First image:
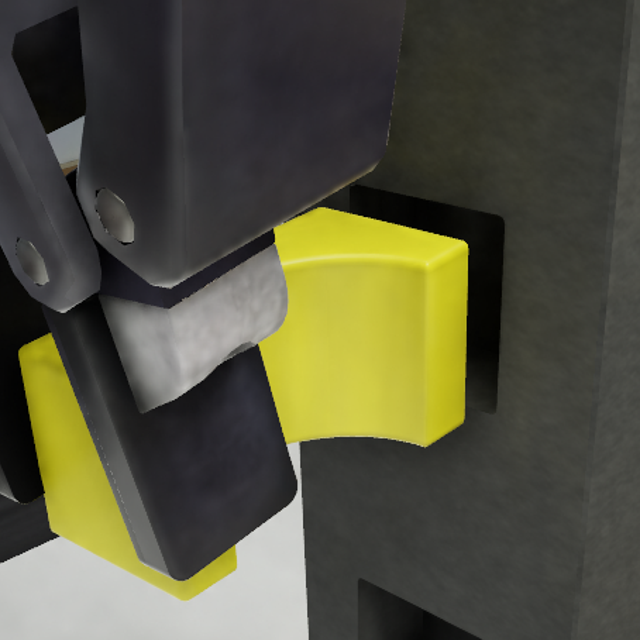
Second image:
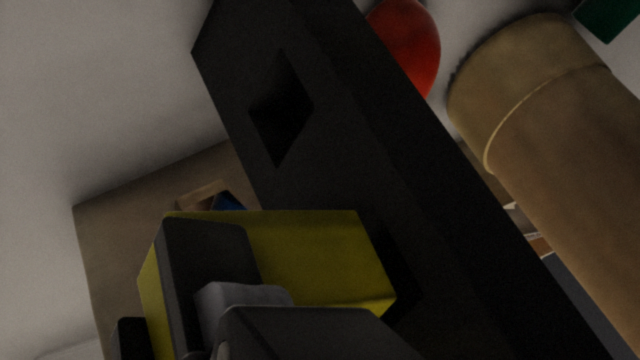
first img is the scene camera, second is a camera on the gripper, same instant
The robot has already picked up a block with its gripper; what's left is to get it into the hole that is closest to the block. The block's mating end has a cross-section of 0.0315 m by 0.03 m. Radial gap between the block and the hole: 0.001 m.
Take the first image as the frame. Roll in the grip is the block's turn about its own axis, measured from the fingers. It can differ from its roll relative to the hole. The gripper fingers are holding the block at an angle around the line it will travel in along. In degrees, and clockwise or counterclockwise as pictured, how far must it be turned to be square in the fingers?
7.8 degrees, counterclockwise
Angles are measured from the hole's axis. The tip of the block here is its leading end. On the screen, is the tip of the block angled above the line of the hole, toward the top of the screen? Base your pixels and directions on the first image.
Yes
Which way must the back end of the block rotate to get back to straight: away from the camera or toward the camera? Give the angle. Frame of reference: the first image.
Away from the camera, 1.5°
